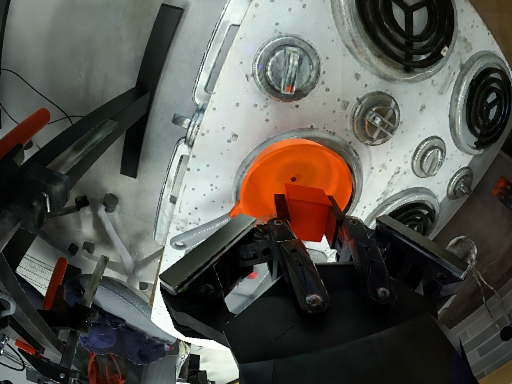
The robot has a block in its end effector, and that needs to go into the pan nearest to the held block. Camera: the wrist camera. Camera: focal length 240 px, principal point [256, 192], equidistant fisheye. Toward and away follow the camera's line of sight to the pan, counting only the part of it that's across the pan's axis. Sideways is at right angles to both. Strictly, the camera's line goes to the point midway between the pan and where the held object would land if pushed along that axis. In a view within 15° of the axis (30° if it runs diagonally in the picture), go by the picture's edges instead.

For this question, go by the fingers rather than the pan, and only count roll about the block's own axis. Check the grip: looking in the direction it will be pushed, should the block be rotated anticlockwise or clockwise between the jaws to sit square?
It should be rotated anticlockwise between the jaws.

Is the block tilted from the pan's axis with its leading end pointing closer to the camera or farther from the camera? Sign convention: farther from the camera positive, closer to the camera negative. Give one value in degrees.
13

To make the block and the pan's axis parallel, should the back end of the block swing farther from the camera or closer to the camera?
Farther

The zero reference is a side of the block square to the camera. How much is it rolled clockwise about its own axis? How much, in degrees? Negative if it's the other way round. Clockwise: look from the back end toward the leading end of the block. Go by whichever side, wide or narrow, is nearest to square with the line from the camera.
30
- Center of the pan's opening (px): [298, 197]
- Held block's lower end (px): [299, 203]
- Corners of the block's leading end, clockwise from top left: [284, 182], [323, 188], [313, 222], [276, 217]
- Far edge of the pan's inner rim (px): [309, 231]
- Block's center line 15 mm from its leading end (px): [302, 212]
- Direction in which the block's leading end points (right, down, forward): [0.02, -0.39, 0.92]
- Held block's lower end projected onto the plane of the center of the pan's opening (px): [297, 197]
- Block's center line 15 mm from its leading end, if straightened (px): [304, 216]
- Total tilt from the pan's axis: 13 deg
